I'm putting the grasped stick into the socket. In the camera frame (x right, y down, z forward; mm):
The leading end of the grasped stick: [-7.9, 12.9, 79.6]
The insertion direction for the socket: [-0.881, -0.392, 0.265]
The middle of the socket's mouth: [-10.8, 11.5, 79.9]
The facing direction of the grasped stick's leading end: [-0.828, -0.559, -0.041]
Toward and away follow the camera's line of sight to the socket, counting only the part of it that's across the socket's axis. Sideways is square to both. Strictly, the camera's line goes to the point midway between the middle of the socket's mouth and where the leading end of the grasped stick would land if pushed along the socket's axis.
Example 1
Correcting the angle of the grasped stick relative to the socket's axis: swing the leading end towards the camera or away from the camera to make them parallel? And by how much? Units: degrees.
19.3 deg away

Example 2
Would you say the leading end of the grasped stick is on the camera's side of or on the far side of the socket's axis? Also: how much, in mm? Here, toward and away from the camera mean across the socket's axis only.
1 mm to the far side

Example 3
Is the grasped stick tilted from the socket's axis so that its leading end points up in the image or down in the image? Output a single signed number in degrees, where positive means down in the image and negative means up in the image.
-6.5
